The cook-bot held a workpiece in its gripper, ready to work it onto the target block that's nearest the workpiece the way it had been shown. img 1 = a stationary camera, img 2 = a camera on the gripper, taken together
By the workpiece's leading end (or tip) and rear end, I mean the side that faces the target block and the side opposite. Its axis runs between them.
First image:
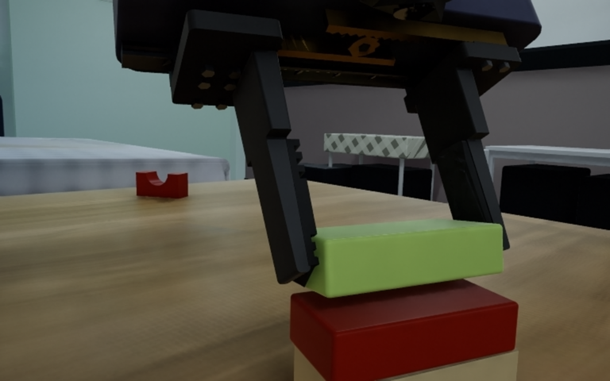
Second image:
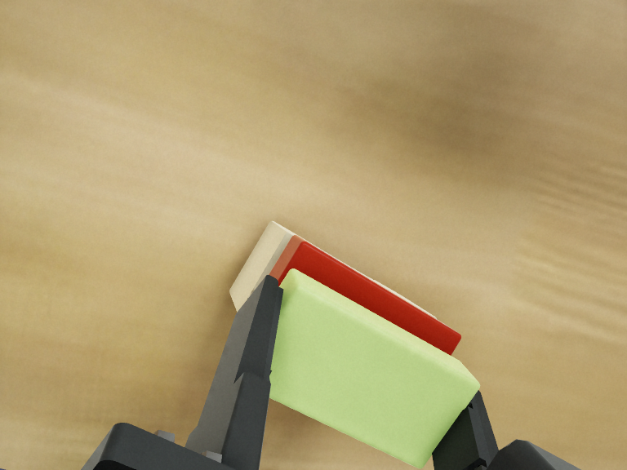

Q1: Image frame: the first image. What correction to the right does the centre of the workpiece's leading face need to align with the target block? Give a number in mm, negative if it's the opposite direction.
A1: 3.3

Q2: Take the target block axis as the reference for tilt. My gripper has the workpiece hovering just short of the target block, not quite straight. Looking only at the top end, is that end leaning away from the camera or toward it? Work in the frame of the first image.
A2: Away from the camera.

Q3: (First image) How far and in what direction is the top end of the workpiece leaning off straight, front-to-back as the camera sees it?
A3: 6° away from the camera

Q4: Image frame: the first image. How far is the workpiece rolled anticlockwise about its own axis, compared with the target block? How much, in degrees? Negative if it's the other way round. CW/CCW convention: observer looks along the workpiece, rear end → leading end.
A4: 1

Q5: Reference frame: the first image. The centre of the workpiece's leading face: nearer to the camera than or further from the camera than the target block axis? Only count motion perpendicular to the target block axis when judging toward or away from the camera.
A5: Further

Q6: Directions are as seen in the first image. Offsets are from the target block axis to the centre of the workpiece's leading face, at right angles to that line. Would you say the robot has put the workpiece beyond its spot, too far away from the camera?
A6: Yes

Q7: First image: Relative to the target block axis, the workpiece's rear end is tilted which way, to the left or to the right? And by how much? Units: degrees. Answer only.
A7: Left, 4 degrees

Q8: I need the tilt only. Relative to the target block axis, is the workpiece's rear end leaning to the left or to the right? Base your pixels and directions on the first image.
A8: Left
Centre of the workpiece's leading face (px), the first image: (393, 276)
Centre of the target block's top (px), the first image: (403, 297)
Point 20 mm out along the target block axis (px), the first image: (406, 230)
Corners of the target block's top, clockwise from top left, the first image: (287, 292), (451, 271), (522, 302), (334, 334)
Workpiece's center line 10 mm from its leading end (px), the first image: (392, 243)
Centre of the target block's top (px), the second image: (361, 334)
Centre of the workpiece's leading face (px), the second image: (351, 358)
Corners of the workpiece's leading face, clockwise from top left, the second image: (291, 265), (460, 360), (404, 439), (233, 356)
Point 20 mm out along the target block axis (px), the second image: (386, 358)
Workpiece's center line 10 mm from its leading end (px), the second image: (360, 375)
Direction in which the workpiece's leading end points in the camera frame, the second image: [-0.17, -0.25, 0.95]
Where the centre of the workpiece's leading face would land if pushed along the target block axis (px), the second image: (347, 353)
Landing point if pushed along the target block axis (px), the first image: (392, 289)

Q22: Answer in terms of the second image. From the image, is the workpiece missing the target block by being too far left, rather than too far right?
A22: Yes

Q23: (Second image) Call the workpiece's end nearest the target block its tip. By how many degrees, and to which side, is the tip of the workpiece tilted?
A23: 4° to the right

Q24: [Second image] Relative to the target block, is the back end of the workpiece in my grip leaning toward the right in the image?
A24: No
